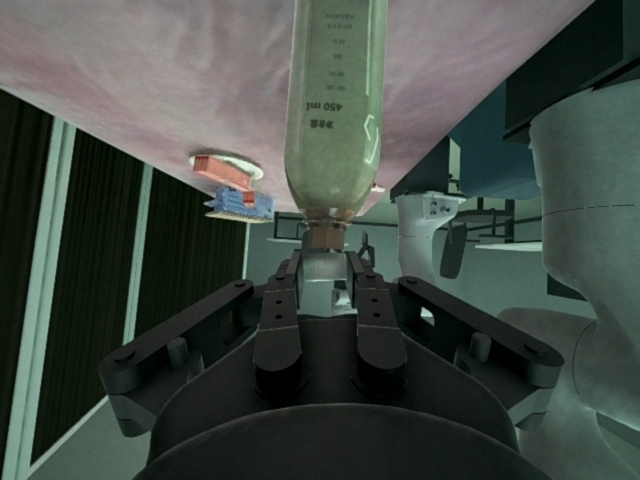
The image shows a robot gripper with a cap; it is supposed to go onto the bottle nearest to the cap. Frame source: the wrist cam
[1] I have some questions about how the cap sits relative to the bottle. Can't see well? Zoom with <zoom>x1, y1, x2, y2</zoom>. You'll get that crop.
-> <zoom>280, 210, 380, 310</zoom>
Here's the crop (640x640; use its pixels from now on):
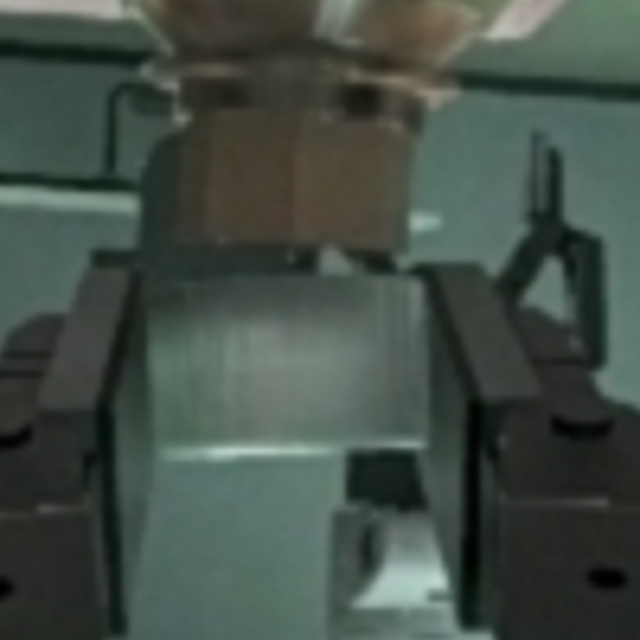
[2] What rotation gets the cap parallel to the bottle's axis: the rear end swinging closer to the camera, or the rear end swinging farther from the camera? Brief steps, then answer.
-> If it were straight, the cap would be seen about 90° from end-on
It's seen about 84° from end-on
Its rear end leans 90 - 84 = 6° closer to the camera, so its leading end points farther from the camera
Answer: farther
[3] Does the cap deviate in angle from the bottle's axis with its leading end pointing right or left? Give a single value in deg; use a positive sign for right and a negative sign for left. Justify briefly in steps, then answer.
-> Leading end at (285, 290)
10 mm back along its center line: (290, 388)
If it were straight, that would be at (279, 388)
The difference has a component of 10.9 px right
At about 9.78 px/mm, that's 10.9 / 9.78 = 1.1 mm
Its rear end leans asin(1.1 / 10) = 6° that way, so its leading end points left
Answer: -6
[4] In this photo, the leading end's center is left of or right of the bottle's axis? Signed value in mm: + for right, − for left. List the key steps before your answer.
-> Leading end at (285, 290), bottle at (291, 247)
Gap along the axis ≈ 4.4 mm
Pushed straight on, it lands at (288, 247)
Its miss has a component of 3.1 px left
Scale that way ≈ 9.76 px/mm
Offset = 3.1 / 9.76 = 0.3 mm
Answer: -0.3
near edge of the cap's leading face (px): (284, 273)
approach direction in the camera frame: [0.07, -1.00, 0.06]
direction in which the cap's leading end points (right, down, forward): [-0.04, -0.98, 0.18]
